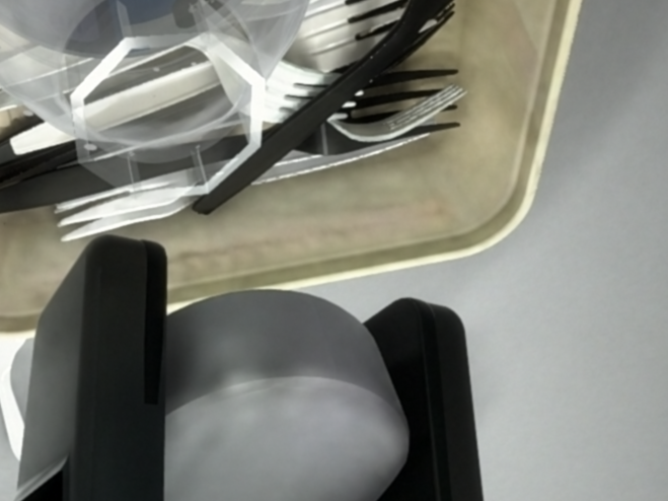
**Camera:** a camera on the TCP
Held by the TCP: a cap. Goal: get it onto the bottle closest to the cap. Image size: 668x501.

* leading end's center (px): (241, 390)
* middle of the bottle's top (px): (169, 122)
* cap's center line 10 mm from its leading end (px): (260, 465)
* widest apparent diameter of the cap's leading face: 284 px
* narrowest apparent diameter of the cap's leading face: 185 px
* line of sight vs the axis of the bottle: 36°
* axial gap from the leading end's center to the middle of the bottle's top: 34 mm
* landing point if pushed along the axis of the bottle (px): (189, 185)
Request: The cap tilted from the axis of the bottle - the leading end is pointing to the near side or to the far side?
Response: far side
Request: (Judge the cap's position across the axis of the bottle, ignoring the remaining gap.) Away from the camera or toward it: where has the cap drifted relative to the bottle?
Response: Away from it
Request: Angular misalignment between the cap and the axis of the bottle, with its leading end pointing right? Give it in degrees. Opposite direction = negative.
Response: 0
